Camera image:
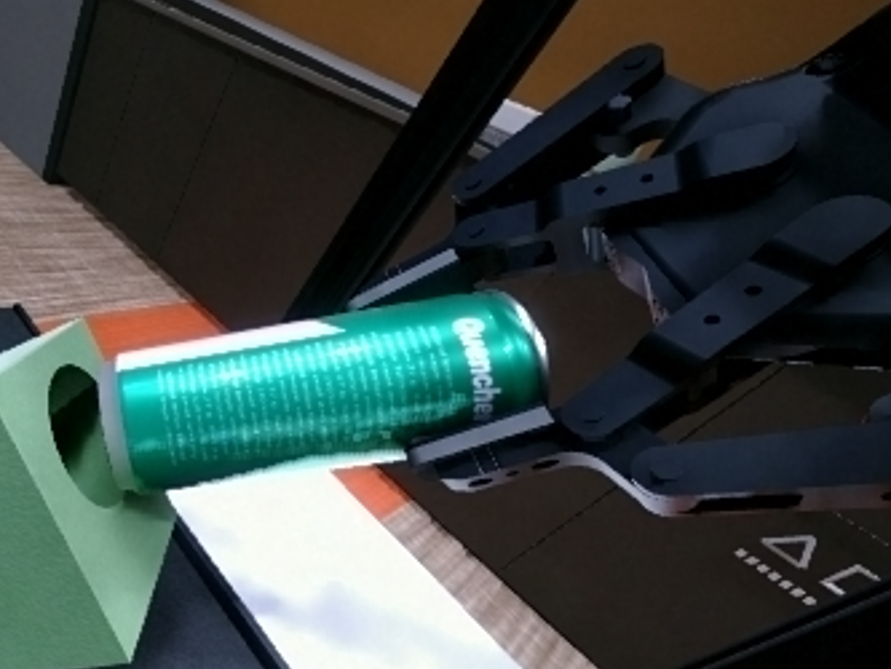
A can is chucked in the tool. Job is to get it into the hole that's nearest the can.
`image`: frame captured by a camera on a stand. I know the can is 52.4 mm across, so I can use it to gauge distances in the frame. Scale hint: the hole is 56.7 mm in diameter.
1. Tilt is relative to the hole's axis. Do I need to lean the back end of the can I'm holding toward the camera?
Yes.
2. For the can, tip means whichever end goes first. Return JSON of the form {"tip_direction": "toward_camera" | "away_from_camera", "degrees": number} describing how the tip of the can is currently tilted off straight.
{"tip_direction": "toward_camera", "degrees": 17}
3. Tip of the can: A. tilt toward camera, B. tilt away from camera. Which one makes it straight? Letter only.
B
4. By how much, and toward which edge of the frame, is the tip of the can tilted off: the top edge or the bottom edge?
10° toward the top edge
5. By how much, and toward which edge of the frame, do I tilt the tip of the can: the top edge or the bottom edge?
10° toward the bottom edge
